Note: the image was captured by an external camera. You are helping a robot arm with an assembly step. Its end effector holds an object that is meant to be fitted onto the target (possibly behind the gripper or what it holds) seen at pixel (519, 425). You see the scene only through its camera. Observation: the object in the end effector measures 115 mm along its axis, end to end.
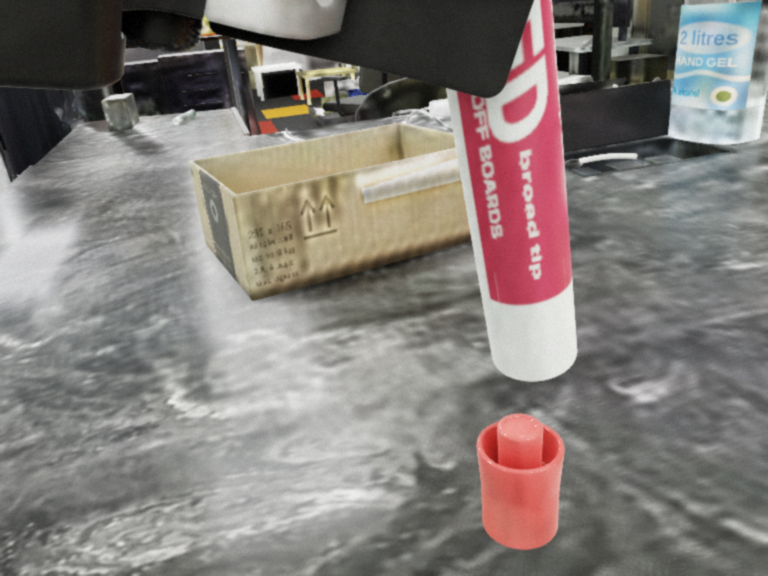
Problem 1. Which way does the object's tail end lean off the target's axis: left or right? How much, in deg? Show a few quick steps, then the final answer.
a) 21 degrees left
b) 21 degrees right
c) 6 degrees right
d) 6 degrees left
Lower end at (534, 354)
50 mm back along its center line: (505, 120)
If it were straight, that would be at (537, 102)
The difference has a component of 31.3 px left
At about 6.14 px/mm, that's 31.3 / 6.14 = 5.1 mm
Its tail end leans asin(5.1 / 50) = 6° that way, so its lower end points right
Answer: d
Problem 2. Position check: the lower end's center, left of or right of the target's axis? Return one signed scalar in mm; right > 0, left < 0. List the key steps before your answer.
Lower end at (534, 354), target at (519, 425)
Gap along the axis ≈ 16.9 mm
Pushed straight on, it lands at (533, 422)
Its miss has a component of 13.2 px right
Scale that way ≈ 4.78 px/mm
Offset = 13.2 / 4.78 = 2.8 mm
Answer: 2.8
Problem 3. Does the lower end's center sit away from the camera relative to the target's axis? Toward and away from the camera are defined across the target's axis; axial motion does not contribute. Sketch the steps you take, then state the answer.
Lower end at (534, 354), target at (519, 425)
Gap along the axis ≈ 16.9 mm
Pushed straight on, it lands at (533, 422)
Its miss has a component of 3.5 px away from the camera
Scale that way ≈ 2.83 px/mm
Offset = 3.5 / 2.83 = 1.2 mm
Answer: yes
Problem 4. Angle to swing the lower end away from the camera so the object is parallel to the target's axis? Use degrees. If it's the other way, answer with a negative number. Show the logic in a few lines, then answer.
If it were straight, the object would be seen about 60° from end-on
It's seen about 49° from end-on
Its tail end leans 60 - 49 = 11° toward the camera, so its lower end points away from the camera
Answer: -11
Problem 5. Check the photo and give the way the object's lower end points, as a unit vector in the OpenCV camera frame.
[0.22, 0.81, 0.54]
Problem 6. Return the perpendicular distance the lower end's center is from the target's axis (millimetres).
3.0 mm
